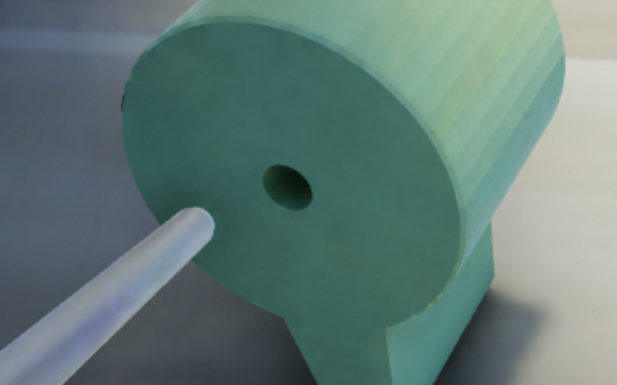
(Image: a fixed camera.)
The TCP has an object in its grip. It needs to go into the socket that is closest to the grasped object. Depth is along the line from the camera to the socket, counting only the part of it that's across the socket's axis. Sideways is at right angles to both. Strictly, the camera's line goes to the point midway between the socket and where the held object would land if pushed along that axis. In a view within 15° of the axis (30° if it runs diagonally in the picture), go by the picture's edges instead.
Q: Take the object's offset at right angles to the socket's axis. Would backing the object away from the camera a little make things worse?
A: No
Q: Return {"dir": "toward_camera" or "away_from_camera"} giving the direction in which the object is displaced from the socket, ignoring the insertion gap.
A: {"dir": "toward_camera"}
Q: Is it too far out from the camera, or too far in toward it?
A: Too far in toward the camera, 8.0 mm.
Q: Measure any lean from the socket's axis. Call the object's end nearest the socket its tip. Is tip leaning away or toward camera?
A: away
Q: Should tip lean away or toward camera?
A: toward
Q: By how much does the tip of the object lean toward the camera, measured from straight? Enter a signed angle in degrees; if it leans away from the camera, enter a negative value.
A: -9°
